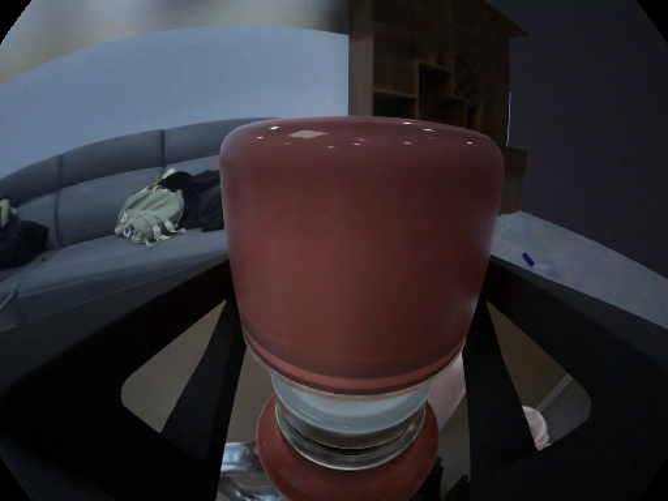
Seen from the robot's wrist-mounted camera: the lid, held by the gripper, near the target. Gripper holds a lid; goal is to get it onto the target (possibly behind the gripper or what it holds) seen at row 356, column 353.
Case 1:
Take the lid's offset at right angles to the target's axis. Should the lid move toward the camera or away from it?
toward
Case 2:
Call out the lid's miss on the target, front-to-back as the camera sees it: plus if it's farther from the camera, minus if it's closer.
+4.4 mm
